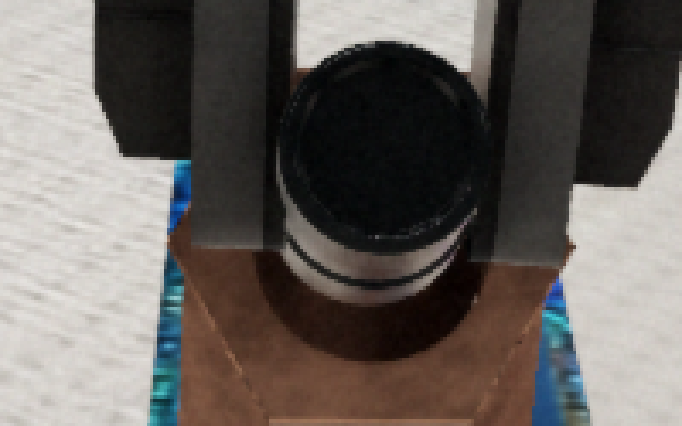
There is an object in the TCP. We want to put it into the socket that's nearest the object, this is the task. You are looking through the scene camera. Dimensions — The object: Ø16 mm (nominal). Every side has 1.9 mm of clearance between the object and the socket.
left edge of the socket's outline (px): (252, 243)
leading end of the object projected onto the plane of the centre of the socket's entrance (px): (366, 214)
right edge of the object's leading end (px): (465, 208)
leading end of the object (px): (367, 207)
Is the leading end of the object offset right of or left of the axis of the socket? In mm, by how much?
left, 0.5 mm
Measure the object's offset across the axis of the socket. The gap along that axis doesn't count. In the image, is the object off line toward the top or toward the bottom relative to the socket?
Toward the top
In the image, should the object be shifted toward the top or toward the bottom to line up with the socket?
Toward the bottom
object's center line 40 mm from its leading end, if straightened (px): (377, 147)
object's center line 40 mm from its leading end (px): (383, 153)
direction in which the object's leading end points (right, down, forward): [-0.11, 0.03, 0.99]
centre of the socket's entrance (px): (372, 244)
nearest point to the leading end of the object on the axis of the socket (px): (373, 238)
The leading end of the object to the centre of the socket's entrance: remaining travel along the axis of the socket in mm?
Unclear when looking along the axis: probably 1 to 25 mm. A side view would help.
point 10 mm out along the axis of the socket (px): (374, 233)
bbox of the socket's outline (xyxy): [253, 127, 490, 362]
